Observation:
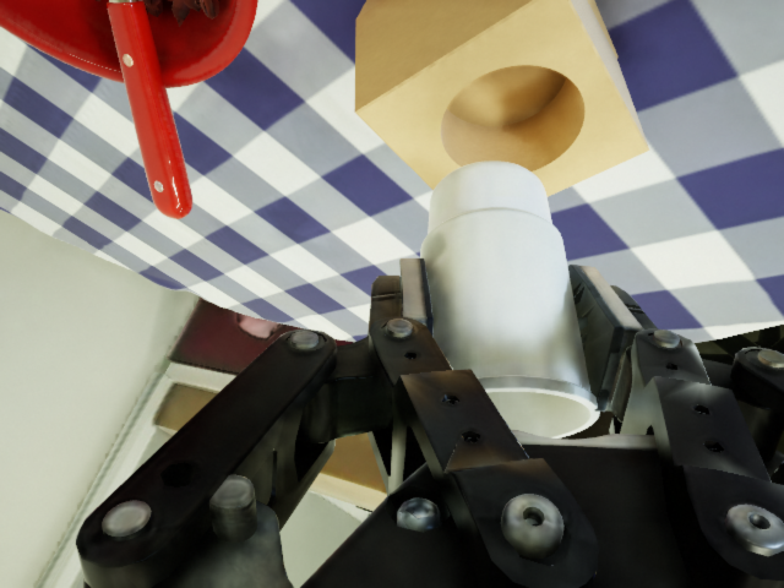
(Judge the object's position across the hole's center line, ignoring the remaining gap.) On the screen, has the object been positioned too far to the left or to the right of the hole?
It has been positioned too far to the left.

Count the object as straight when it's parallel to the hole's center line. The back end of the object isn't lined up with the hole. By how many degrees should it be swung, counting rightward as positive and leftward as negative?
+3.7°

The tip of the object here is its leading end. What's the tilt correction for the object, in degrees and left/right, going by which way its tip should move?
3.7° left

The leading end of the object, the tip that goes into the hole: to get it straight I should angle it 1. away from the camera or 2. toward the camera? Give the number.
1

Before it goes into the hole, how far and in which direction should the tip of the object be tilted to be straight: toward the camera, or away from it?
4.4° away from the camera

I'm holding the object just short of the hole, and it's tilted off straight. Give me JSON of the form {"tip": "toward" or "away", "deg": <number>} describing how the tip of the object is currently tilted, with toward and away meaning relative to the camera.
{"tip": "toward", "deg": 4.4}
